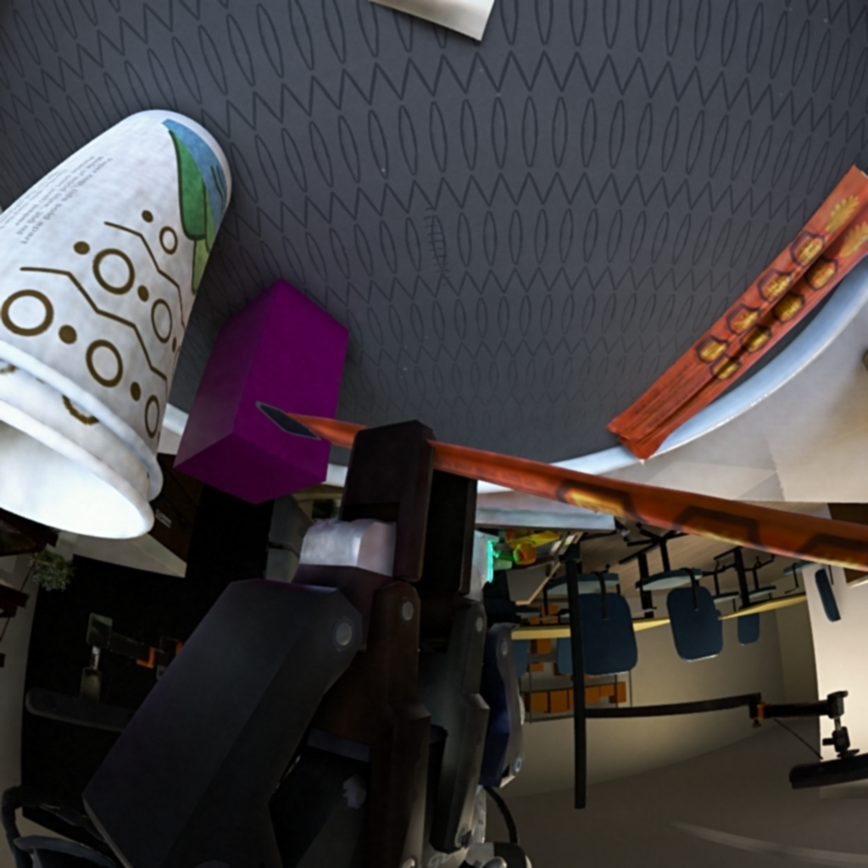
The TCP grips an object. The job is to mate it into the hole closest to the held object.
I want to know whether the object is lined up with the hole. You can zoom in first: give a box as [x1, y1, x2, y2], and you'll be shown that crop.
[160, 210, 550, 600]
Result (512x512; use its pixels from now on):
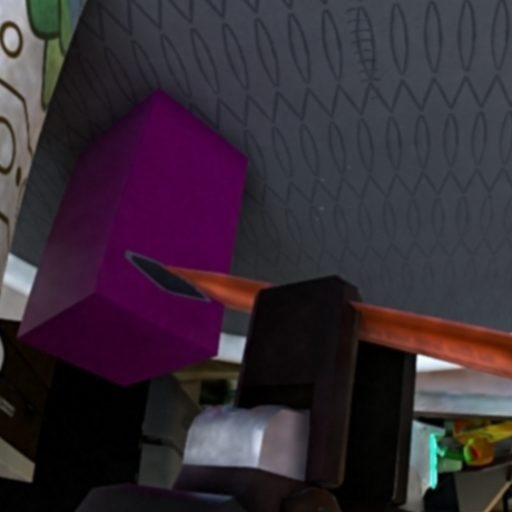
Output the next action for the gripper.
Tilt the object's tail end 21.7 degrees toward the top of the picture and 14.1 degrees further from the camera, pivoting on its leading end. Shift the object 5 mm toward the top of the picture and 7 mm further from the camera. Then push it straight in.
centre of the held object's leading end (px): x=196, y=287
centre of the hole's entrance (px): x=169, y=280
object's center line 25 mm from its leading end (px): x=260, y=302
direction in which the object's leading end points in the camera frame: [-0.79, -0.15, 0.60]
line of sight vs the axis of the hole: 43.1 degrees
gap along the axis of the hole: 16 mm
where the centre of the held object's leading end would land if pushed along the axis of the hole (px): x=160, y=303
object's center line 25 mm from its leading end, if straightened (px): x=265, y=256
